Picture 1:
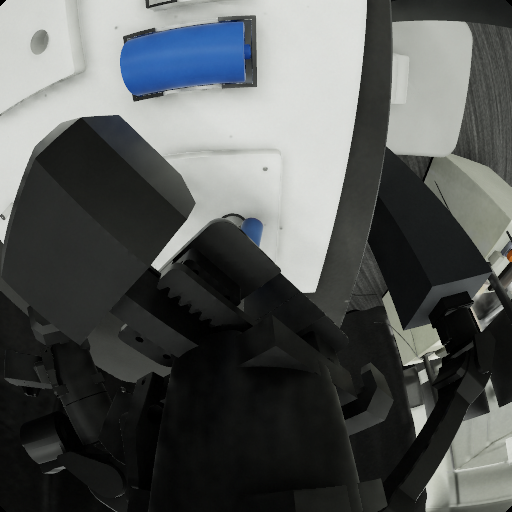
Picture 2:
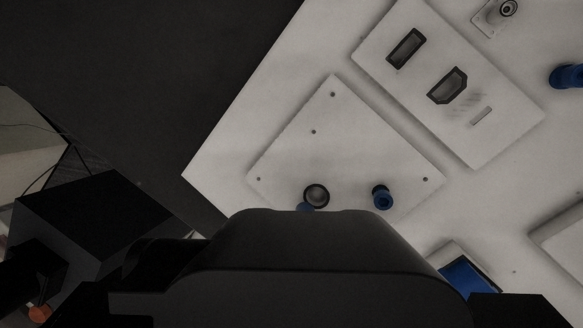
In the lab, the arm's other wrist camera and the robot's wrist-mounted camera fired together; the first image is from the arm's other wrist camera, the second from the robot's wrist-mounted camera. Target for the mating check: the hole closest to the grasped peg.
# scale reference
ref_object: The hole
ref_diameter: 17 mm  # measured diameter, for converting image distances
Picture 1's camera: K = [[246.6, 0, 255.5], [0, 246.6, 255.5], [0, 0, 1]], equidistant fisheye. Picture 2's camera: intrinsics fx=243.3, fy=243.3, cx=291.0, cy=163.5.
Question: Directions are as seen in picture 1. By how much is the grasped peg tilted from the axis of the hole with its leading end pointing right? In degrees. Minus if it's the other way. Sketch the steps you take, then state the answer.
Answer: Leading end at (252,226)
10 mm back along its center line: (250,234)
If it were straight, that would be at (252,235)
The difference has a component of 2.5 px left
At about 1.43 px/mm, that's 2.5 / 1.43 = 1.7 mm
Its rear end leans asin(1.7 / 10) = 10° that way, so its leading end points right
Answer: 10

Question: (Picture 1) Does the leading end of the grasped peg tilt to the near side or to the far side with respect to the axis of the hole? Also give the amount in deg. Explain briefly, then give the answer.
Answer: Leading end at (252,226)
10 mm back along its center line: (250,234)
If it were straight, that would be at (252,235)
The difference has a component of 0.6 px to the near side
At about 1.07 px/mm, that's 0.6 / 1.07 = 0.6 mm
Its rear end leans asin(0.6 / 10) = 3° that way, so its leading end points to the far side
Answer: 3 deg to the far side

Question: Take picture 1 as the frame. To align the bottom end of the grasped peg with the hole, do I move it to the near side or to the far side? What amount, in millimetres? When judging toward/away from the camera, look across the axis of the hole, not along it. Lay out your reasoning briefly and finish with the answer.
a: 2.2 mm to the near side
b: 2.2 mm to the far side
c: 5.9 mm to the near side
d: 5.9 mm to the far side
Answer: Picture 1: leading end at (252,226), hole at (233,225)
Picture 2: leading end at (304,210), hole at (316,196)
Let g be the gap along the axis, d the offset away from picture 1's camera, and s the offset to the right in picture 1
s ≈ 14.4 mm
In picture 1 it looks -0.2 mm out along the axis: 0.64 g + 0.77 d - 0.05 s = -0.2
In picture 2 it looks 13.9 mm out along the axis: 0.4 g - 0.45 d + 0.8 s = 13.9
Solving: g = 3.5 mm, d = -2.2 mm
Answer: b

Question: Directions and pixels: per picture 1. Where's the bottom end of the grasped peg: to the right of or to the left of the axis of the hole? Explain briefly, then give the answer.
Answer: Leading end at (252,226), hole at (233,225)
Gap along the axis ≈ 3.5 mm
Pushed straight in, it lands at (252,223)
Its miss has a component of 19.4 px right
Scale that way ≈ 1.35 px/mm
Offset = 19.4 / 1.35 = 14.4 mm
Answer: right
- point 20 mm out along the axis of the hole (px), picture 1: (231,243)
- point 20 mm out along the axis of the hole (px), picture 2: (312,207)
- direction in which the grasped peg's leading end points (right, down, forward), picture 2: [0.06, -0.18, 0.98]
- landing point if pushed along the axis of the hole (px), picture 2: (305,209)
